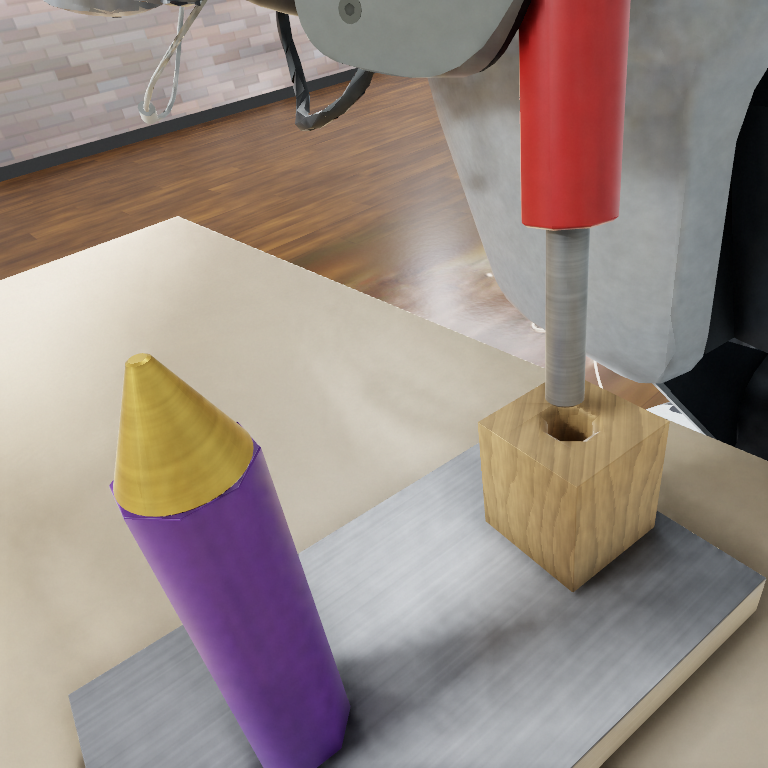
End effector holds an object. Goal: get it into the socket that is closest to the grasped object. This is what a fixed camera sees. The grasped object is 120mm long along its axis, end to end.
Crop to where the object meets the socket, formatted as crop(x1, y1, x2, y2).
crop(500, 220, 730, 450)
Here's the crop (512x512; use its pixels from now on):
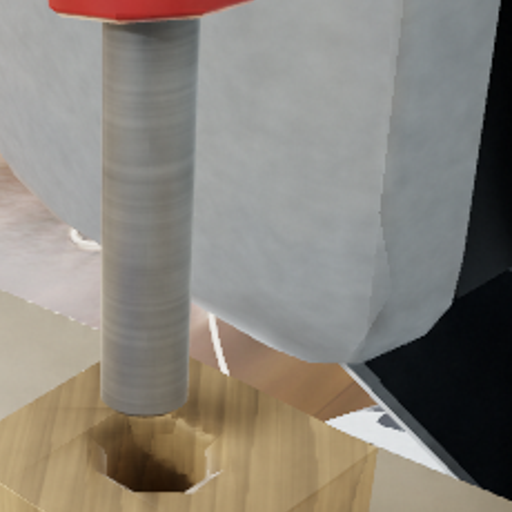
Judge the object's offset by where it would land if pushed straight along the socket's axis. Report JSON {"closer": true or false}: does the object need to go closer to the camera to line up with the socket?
{"closer": true}
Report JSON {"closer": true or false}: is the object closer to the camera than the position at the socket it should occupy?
{"closer": false}
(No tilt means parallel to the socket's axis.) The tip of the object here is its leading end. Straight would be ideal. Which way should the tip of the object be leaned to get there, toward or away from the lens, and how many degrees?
Away from the lens, 9.9°
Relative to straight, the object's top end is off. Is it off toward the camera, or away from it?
away
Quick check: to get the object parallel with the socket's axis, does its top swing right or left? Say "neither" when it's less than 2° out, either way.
neither
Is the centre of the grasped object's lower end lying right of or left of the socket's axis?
Left
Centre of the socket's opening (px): (156, 448)
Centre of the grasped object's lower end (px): (143, 401)
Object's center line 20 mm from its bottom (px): (147, 214)
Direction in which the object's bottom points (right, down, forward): [0.11, 0.90, 0.42]
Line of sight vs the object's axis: 63.0°
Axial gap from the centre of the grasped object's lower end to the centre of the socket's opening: 5.0 mm
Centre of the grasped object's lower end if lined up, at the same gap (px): (157, 409)
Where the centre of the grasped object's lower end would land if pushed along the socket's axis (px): (142, 439)
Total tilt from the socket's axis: 9.9°
